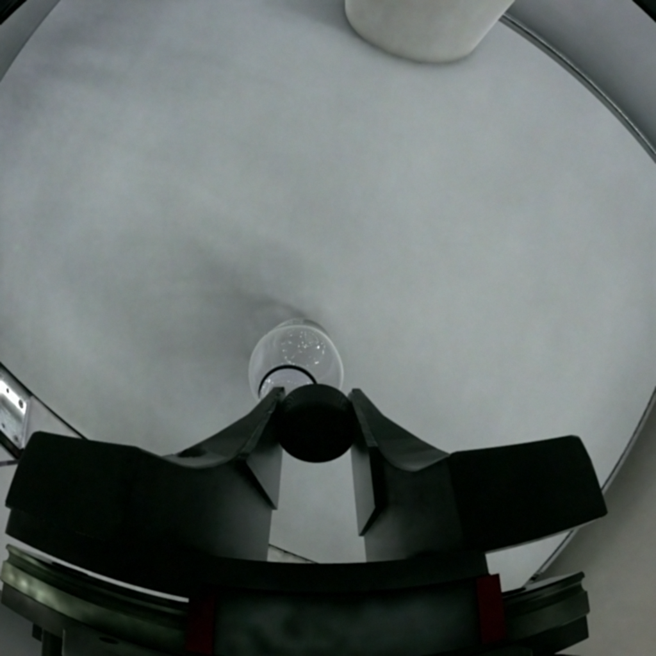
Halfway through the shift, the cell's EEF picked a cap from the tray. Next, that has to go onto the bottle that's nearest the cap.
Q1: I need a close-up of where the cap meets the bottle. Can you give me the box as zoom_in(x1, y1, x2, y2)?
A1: zoom_in(250, 280, 470, 500)
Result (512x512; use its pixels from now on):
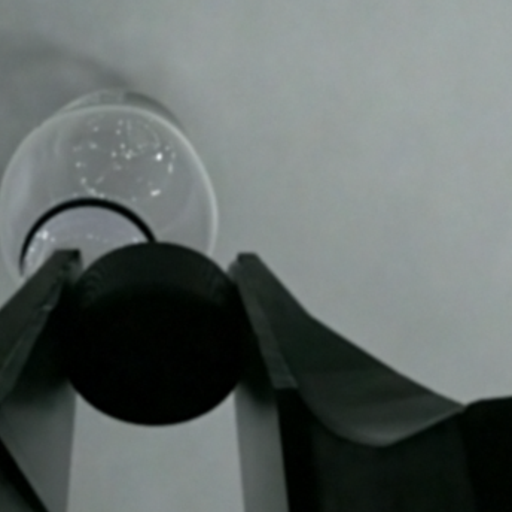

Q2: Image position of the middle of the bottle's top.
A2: [84, 291]

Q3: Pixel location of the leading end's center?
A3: [154, 314]

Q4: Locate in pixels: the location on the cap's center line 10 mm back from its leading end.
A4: [153, 349]

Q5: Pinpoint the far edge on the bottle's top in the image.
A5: [77, 348]

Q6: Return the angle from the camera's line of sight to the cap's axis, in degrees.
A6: 35.5

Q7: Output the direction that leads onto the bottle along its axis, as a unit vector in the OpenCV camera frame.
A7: [-0.03, -0.11, 0.99]

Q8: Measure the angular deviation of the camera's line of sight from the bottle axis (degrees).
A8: 20.2

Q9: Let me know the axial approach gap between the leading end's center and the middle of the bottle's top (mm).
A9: 16.6

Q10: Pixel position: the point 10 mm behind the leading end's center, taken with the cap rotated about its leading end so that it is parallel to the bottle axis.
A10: [154, 336]

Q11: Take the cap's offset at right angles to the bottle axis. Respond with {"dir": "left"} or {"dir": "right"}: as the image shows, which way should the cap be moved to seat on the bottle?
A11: {"dir": "left"}

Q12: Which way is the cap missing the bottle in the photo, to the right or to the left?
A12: It's missing it to the right.

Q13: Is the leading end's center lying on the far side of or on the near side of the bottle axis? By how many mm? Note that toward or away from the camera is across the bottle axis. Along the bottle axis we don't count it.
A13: 3.8 mm to the near side

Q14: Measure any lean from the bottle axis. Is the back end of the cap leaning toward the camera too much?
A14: No

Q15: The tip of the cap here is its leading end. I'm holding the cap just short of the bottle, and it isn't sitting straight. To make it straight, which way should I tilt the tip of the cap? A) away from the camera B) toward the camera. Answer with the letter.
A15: A

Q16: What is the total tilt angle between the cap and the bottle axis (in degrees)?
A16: 14.4
